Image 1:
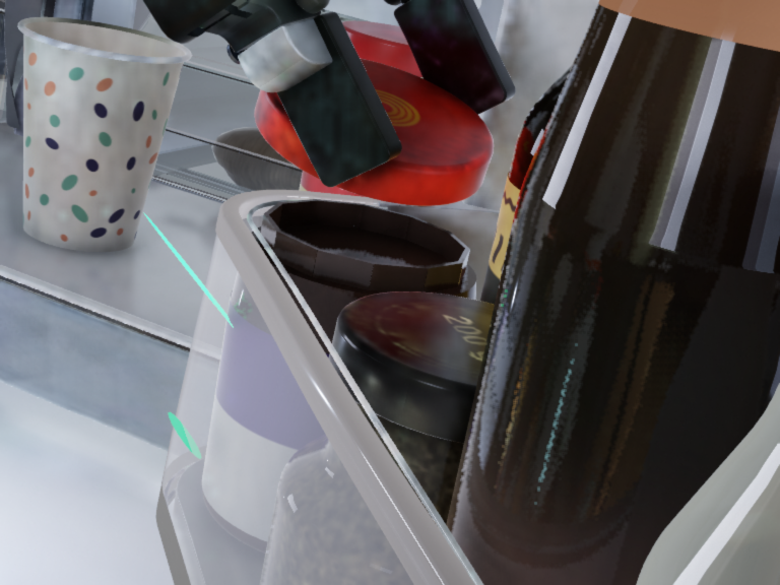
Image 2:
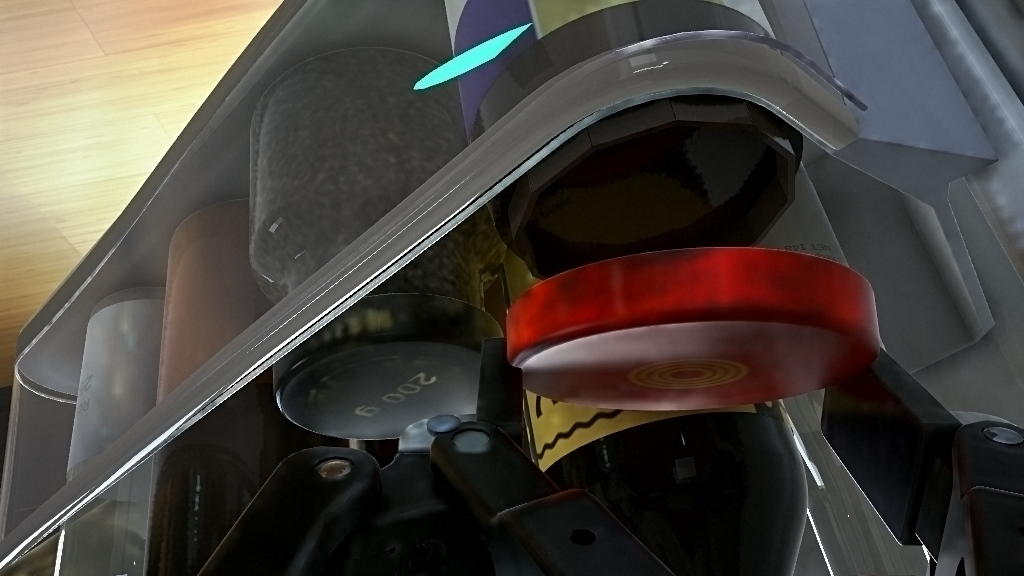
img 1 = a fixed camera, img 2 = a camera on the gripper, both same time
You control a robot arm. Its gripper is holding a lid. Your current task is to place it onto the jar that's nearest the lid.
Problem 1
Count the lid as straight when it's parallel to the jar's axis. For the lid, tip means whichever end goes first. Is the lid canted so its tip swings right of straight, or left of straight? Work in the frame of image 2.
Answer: Right

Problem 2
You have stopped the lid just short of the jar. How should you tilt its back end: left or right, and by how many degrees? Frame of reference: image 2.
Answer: Right, 11.8°

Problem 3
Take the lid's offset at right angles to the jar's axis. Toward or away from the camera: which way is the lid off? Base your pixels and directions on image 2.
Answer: Toward the camera

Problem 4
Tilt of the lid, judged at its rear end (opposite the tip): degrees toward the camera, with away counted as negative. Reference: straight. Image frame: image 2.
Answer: -7.5°

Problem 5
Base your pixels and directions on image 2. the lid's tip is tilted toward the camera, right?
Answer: yes

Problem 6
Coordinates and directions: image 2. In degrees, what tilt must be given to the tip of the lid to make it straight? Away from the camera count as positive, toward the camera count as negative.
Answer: +7.5°
